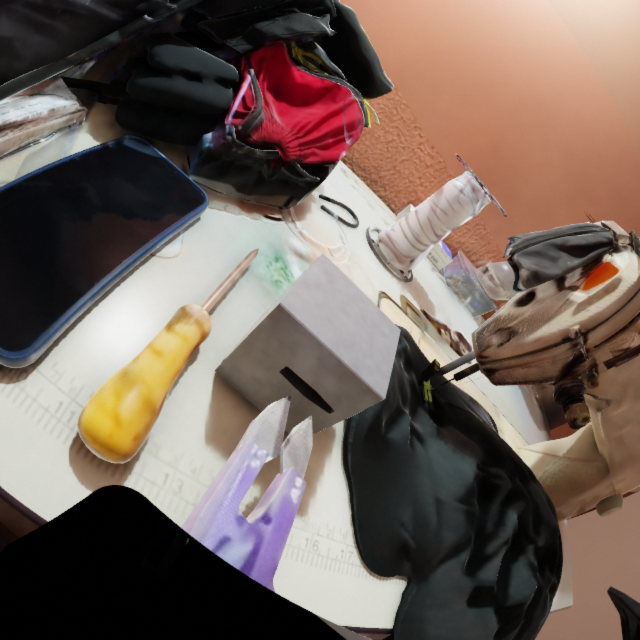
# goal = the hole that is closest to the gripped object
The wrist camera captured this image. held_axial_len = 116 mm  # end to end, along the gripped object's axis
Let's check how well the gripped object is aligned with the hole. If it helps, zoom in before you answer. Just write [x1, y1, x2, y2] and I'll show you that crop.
[140, 270, 460, 590]
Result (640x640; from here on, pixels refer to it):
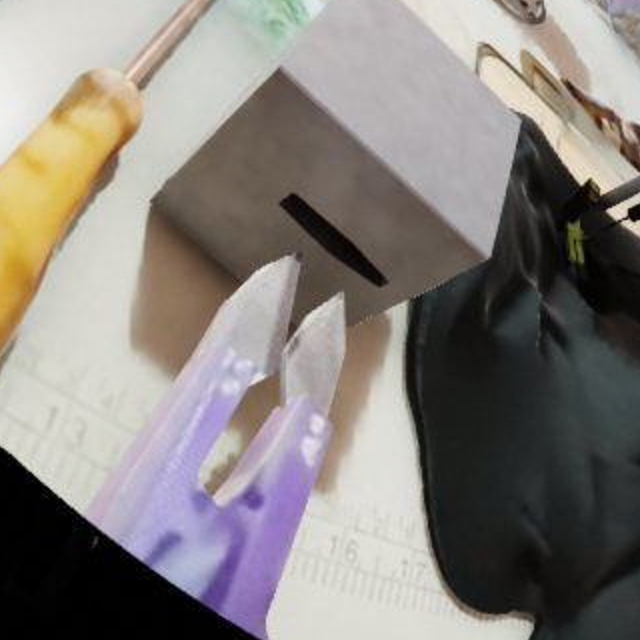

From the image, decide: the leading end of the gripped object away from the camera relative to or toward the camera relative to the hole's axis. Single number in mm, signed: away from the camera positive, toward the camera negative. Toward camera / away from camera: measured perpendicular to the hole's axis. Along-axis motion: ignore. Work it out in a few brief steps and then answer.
Leading end at (321, 271), hole at (335, 243)
Gap along the axis ≈ 9.0 mm
Pushed straight in, it lands at (335, 242)
Its miss has a component of 1.0 px toward the camera
Scale that way ≈ 2.98 px/mm
Offset = 1.0 / 2.98 = 0.3 mm
Answer: -0.3

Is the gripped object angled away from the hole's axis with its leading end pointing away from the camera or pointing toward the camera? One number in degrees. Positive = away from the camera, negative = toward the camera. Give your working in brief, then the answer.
If it were straight, the gripped object would be seen about 52° from end-on
It's seen about 36° from end-on
Its back end leans 52 - 36 = 16° toward the camera, so its leading end points away from the camera
Answer: 16
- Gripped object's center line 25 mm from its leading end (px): (284, 344)
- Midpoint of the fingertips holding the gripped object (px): (122, 612)
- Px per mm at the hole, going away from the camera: 3.0
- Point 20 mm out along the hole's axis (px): (301, 311)
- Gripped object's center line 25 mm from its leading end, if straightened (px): (273, 365)
